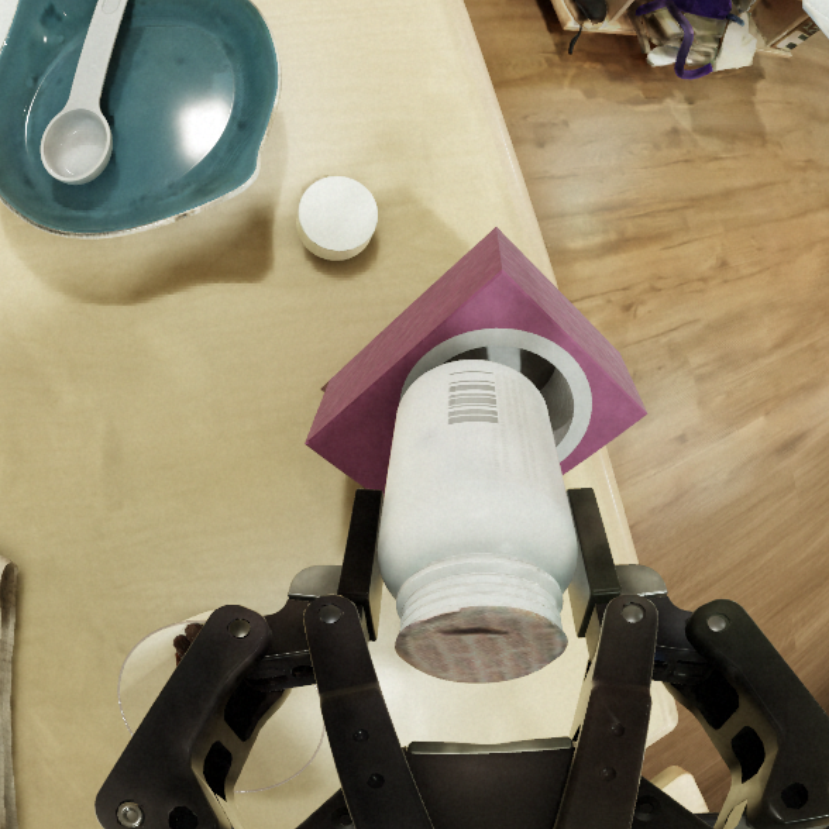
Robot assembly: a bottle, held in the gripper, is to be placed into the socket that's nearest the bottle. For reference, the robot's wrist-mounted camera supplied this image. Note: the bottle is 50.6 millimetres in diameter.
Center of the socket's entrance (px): (496, 413)
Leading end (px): (472, 419)
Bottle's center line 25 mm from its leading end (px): (474, 469)
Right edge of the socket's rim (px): (574, 410)
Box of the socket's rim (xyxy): [417, 345, 573, 471]
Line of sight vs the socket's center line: 36°
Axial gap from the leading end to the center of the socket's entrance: 0.0028 m
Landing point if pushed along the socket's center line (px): (472, 414)
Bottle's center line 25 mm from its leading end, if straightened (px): (472, 469)
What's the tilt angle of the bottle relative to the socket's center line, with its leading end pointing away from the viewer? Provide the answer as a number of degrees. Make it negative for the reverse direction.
0
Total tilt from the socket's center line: 1°
